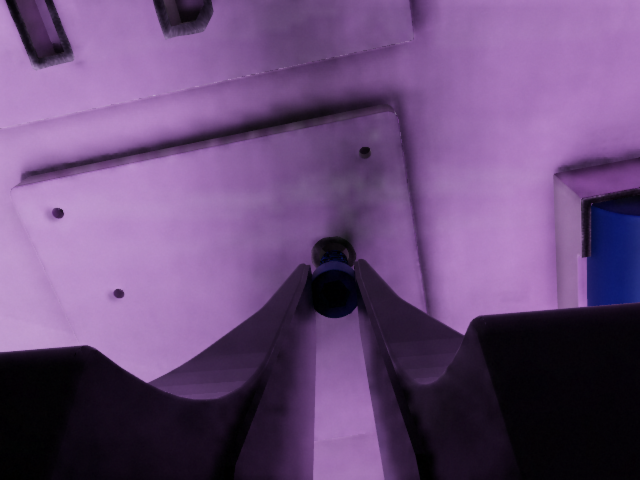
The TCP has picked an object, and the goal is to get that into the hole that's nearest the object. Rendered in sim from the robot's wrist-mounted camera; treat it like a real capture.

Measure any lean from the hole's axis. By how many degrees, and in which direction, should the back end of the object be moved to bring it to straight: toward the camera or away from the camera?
12°, away from the camera
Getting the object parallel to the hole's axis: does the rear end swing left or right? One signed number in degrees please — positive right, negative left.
0
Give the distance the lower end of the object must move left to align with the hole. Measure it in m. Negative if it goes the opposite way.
0.0000
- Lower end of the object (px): (334, 263)
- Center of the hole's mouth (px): (334, 256)
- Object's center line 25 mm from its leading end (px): (334, 290)
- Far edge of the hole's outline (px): (334, 269)
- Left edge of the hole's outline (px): (319, 256)
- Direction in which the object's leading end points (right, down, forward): [0.02, -0.23, 0.97]
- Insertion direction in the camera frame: [0.01, -0.43, 0.90]
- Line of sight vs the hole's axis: 27°
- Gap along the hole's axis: 0.0038 m
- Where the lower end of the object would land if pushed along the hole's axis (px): (334, 257)
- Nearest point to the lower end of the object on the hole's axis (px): (334, 262)
